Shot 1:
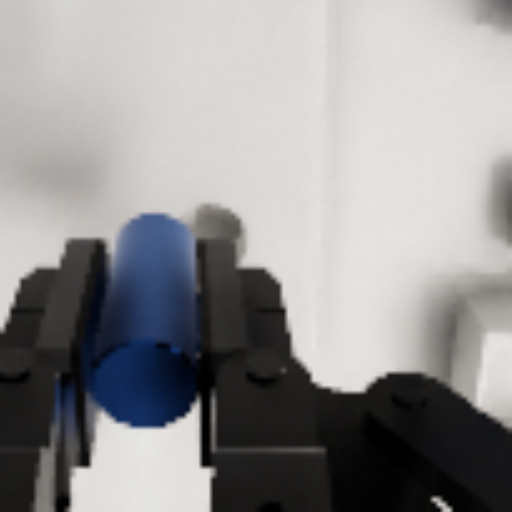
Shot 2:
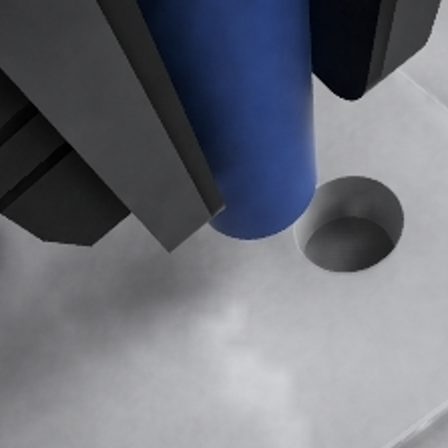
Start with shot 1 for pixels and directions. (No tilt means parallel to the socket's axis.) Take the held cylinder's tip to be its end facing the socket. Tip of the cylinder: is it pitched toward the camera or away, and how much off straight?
Toward, 3°

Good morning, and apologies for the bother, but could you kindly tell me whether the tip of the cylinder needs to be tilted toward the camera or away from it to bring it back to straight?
Away

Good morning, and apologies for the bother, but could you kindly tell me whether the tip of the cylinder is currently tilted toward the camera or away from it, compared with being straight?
Toward

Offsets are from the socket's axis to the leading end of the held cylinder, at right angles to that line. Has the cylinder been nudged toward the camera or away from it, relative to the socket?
Toward it

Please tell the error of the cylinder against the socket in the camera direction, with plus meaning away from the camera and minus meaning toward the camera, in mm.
-5 mm

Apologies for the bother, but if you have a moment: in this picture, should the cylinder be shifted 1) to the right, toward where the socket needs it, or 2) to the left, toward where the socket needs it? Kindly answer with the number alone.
1

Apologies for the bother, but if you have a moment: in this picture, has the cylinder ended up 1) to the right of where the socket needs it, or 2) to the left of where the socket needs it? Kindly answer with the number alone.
2
